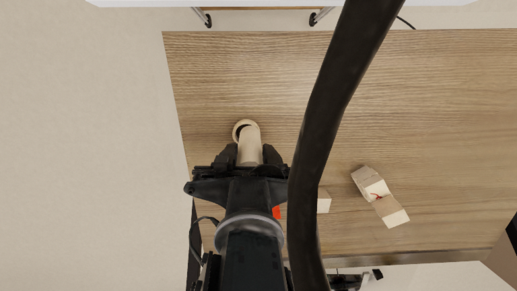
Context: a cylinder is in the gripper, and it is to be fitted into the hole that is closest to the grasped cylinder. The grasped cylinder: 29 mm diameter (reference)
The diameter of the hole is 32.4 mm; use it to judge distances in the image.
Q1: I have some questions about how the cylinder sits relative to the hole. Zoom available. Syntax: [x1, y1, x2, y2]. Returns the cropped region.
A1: [190, 90, 290, 190]
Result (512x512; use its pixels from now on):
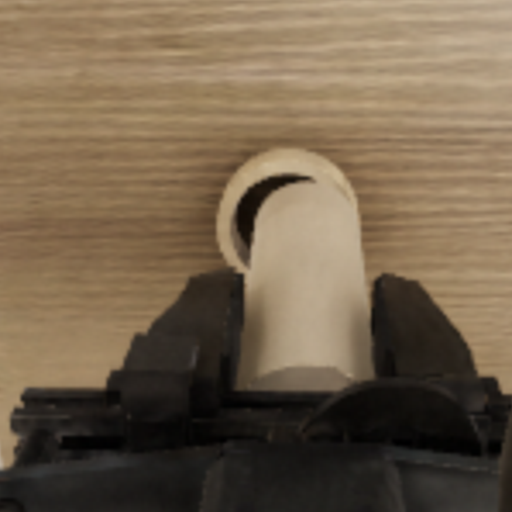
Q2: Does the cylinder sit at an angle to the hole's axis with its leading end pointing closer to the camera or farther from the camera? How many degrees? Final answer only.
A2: closer, 7°
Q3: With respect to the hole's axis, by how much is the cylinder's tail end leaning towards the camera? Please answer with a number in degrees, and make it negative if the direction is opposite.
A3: -7
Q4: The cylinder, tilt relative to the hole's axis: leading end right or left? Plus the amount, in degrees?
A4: left, 1°
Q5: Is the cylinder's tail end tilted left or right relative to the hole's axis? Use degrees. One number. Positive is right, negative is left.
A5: +1
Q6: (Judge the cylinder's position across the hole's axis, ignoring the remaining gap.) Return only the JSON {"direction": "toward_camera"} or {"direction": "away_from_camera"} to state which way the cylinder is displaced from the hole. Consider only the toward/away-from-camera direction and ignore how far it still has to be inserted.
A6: {"direction": "toward_camera"}
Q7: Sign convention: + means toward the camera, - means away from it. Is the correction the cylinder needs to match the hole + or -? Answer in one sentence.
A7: The correction is -.
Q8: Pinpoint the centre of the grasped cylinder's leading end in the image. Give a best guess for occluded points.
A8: (307, 230)
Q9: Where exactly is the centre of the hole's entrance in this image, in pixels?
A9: (288, 230)
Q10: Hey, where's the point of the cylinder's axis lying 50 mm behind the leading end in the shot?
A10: (306, 321)
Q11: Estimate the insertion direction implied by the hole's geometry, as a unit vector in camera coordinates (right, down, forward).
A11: [-0.04, -0.37, 0.93]
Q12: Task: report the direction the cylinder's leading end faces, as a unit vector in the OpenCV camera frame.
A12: [-0.04, -0.47, 0.88]
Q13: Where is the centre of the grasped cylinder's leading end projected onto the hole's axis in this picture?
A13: (287, 235)
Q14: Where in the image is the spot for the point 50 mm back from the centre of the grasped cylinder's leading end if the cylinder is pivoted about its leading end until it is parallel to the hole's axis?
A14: (304, 298)
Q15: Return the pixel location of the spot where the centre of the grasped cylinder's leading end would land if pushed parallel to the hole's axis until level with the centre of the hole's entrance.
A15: (307, 224)
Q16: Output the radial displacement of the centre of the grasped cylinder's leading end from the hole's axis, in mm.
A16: 5.6 mm
